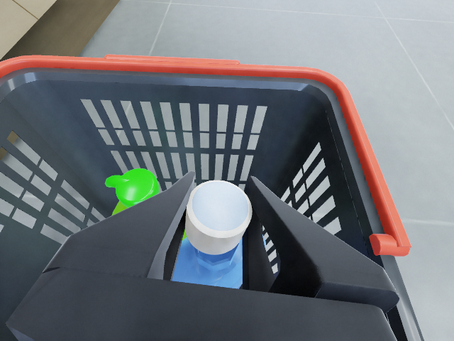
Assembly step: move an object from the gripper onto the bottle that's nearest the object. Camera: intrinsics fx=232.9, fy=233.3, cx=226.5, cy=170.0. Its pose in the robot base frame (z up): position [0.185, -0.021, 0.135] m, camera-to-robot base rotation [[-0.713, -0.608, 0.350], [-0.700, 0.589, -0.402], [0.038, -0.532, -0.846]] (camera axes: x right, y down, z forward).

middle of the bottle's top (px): (215, 241)
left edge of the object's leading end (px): (184, 225)
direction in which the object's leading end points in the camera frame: [-0.18, 0.64, 0.75]
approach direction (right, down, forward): [-0.04, 0.53, 0.85]
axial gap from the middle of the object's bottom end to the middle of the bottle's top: 5 mm
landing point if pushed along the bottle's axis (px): (214, 229)

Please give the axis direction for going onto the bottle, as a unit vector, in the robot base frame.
[0.00, 0.00, -1.00]

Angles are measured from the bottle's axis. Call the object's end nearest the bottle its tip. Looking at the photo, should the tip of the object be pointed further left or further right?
It should be pointed further right.

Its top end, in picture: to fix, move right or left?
left

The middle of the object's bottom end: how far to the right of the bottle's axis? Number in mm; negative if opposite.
-1

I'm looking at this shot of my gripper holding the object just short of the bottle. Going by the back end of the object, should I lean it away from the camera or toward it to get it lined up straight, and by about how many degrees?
Toward the camera, 7.6°

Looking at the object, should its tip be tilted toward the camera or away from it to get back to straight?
away

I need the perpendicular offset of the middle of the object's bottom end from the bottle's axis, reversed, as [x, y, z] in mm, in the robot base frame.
[-4.8, 3.6, 0.0]

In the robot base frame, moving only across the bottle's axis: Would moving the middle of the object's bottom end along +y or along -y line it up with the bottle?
+y

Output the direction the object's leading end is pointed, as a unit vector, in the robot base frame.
[0.00, 0.20, -0.98]

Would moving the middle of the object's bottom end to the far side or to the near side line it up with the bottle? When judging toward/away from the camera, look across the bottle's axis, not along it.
near side
